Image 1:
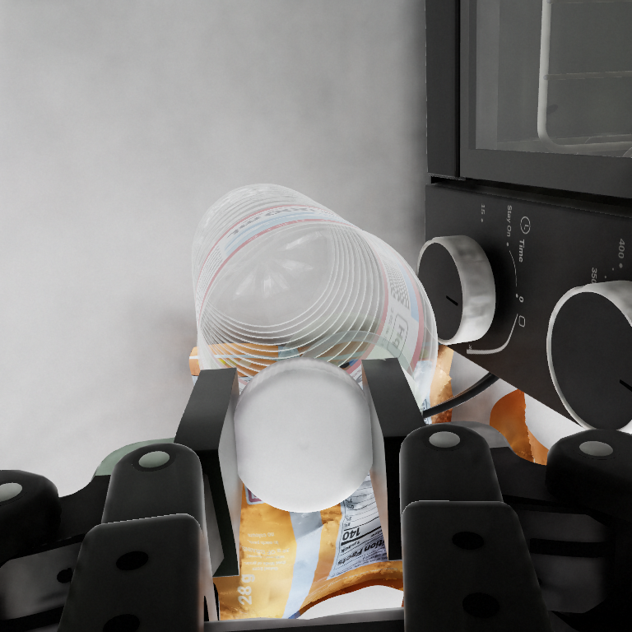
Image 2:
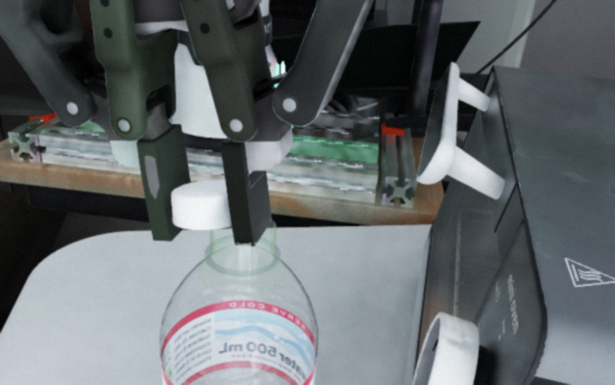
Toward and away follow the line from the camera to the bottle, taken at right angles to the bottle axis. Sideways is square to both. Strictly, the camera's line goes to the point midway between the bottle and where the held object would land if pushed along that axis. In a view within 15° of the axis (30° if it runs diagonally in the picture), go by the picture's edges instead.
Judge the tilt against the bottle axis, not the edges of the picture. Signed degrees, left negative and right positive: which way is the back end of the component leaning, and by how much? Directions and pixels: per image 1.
-4.0°
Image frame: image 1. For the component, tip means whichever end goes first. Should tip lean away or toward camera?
toward
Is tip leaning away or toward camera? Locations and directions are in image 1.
away
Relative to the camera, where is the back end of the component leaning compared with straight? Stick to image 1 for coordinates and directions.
Toward the camera
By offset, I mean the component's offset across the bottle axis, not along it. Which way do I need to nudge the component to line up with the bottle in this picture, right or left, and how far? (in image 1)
Right, 11.8 mm
